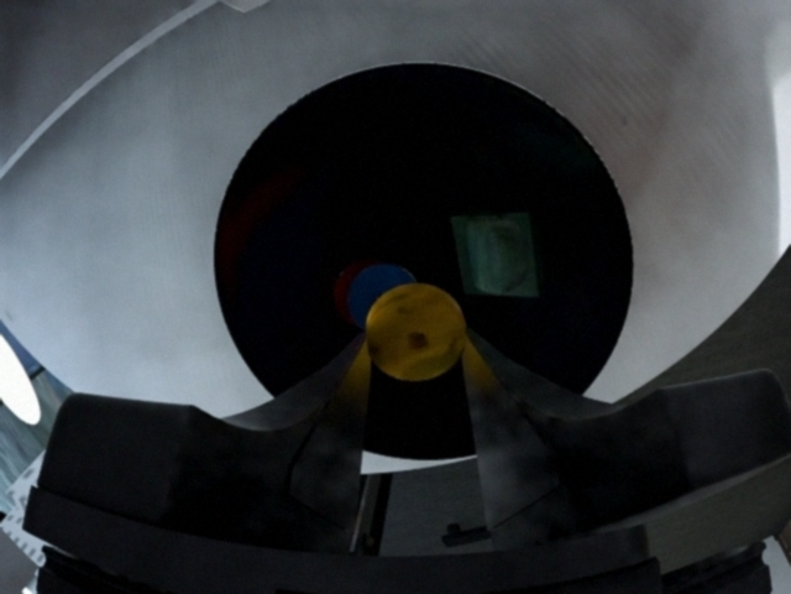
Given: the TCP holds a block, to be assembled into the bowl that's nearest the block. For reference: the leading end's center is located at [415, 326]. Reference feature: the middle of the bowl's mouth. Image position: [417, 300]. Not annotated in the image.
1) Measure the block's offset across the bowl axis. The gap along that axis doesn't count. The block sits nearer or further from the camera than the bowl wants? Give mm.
Further, 8.3 mm.
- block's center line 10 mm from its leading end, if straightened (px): [413, 339]
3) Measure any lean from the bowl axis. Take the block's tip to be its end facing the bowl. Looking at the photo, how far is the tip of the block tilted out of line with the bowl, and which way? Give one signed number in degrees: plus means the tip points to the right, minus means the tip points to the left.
-7°
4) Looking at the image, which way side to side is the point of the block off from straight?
Left
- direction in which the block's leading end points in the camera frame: [-0.01, -0.44, 0.90]
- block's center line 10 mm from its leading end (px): [416, 340]
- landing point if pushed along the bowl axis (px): [416, 320]
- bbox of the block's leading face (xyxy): [366, 282, 463, 366]
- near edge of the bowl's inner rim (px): [451, 69]
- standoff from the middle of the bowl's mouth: 5.3 mm
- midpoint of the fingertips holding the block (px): [413, 338]
